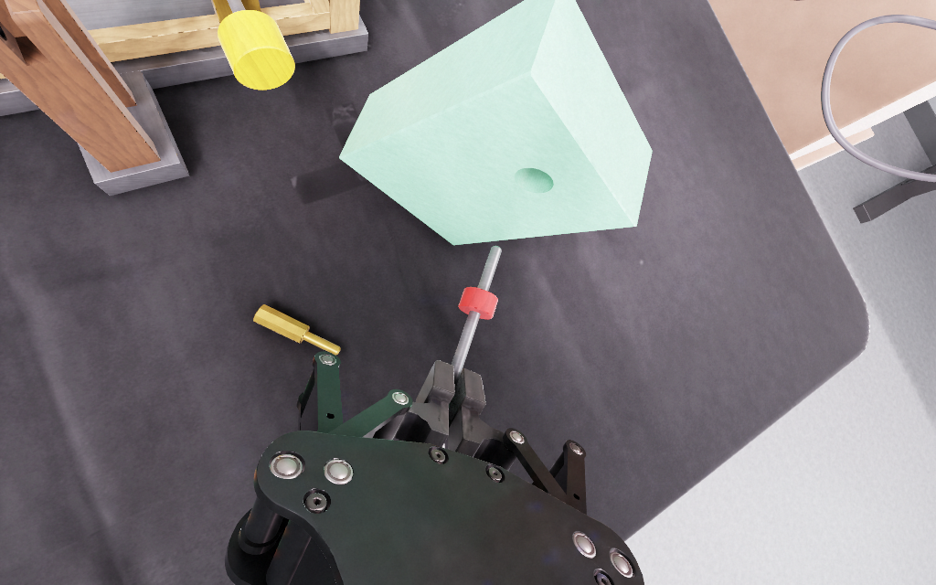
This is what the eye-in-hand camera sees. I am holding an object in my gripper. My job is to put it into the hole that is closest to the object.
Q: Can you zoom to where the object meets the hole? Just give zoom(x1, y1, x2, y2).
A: zoom(360, 140, 630, 410)
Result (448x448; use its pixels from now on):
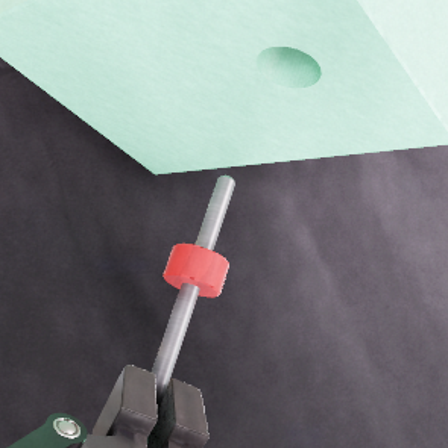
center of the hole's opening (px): [288, 68]
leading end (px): [227, 178]
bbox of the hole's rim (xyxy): [256, 46, 321, 88]
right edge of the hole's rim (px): [320, 77]
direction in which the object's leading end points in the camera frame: [0.32, -0.91, 0.28]
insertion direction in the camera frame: [0.30, -0.91, 0.29]

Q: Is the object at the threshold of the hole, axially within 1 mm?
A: no
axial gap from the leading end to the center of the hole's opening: 32 mm
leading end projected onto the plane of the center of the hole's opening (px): [262, 71]

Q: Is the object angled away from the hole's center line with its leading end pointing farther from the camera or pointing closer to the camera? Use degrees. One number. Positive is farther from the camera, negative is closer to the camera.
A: -1

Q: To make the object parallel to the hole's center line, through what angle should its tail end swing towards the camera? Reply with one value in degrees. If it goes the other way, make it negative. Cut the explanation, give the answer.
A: 1

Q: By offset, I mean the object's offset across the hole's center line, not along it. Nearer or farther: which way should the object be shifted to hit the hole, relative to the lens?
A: Nearer
